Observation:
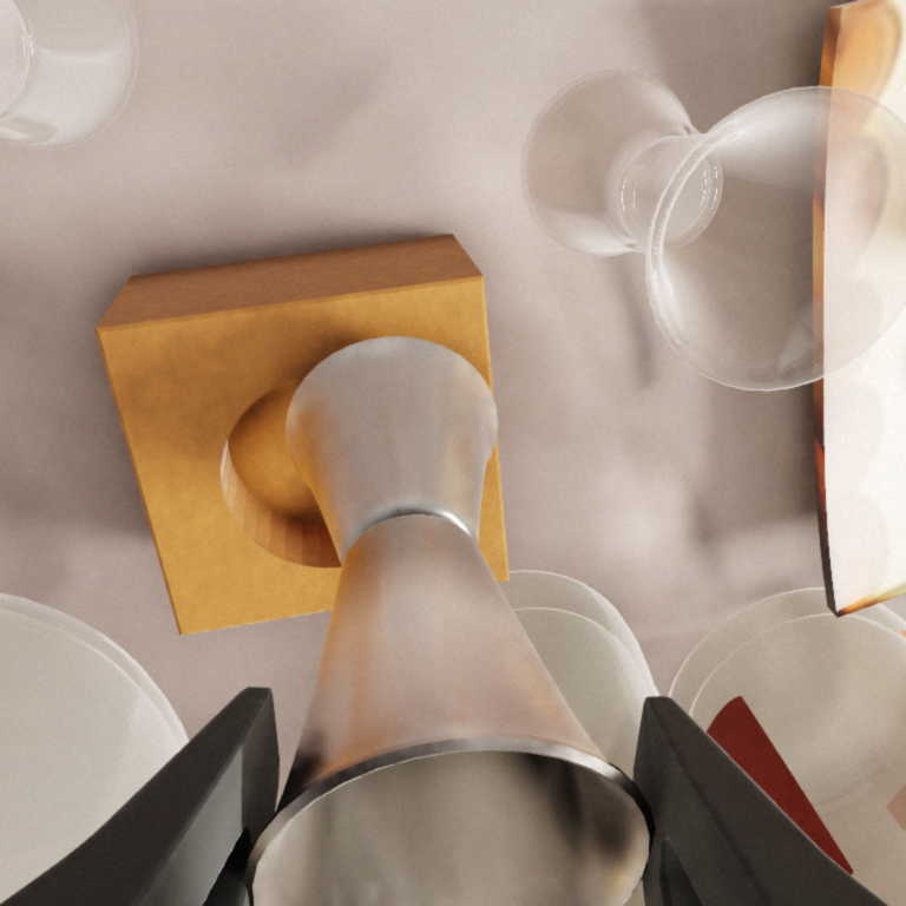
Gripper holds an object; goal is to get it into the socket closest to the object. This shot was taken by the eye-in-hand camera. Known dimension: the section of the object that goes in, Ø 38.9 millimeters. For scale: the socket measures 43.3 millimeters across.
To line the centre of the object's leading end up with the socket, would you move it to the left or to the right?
Left
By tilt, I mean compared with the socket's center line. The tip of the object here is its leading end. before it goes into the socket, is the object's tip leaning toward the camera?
yes
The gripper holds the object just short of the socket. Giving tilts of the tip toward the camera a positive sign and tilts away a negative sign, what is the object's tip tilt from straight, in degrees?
+9°
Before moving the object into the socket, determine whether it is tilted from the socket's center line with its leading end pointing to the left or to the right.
Right
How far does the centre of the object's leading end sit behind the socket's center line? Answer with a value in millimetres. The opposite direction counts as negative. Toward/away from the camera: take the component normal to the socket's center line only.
-13.3
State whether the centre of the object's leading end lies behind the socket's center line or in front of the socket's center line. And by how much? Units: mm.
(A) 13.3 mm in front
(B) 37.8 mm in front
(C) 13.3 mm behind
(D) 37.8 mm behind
A
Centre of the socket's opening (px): (331, 475)
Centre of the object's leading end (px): (392, 430)
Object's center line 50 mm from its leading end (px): (419, 620)
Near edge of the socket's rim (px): (315, 374)
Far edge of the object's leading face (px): (402, 513)
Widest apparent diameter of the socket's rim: 217 px
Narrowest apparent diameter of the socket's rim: 193 px
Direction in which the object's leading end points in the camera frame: [-0.13, -0.55, 0.82]
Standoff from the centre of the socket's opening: 12.2 mm
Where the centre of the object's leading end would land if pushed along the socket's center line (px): (387, 406)
